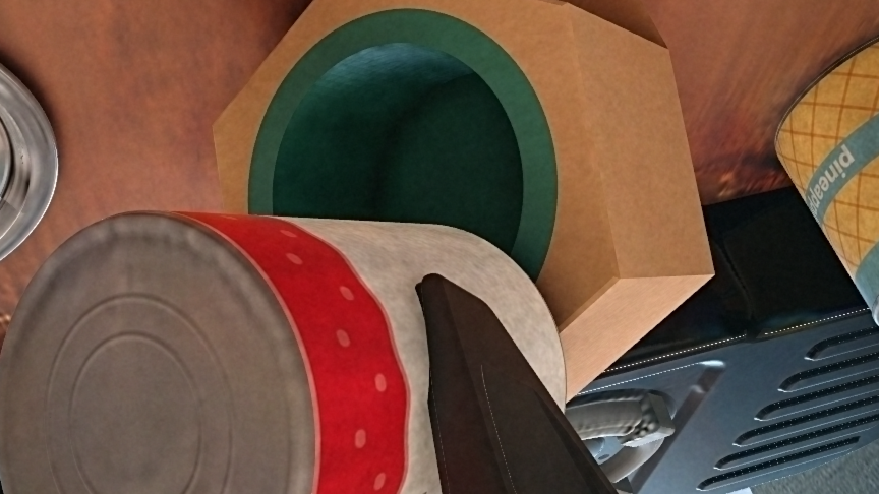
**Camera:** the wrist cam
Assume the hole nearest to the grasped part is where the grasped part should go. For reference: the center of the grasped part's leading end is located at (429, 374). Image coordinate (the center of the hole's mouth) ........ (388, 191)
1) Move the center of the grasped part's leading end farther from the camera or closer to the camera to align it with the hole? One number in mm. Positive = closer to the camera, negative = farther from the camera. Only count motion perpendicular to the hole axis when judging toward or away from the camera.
-11
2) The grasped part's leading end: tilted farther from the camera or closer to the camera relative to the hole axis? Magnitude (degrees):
Farther, 1°
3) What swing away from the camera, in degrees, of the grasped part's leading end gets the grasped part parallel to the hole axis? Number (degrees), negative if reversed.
-1
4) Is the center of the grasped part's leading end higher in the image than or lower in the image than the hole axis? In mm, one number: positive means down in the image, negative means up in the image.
29
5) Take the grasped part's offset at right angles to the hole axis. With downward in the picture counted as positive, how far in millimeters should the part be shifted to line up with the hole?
-29 mm
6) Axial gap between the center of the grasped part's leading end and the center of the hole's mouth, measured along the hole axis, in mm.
6 mm
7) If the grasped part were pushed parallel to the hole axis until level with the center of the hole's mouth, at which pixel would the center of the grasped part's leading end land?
(450, 370)
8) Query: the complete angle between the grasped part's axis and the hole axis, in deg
1°
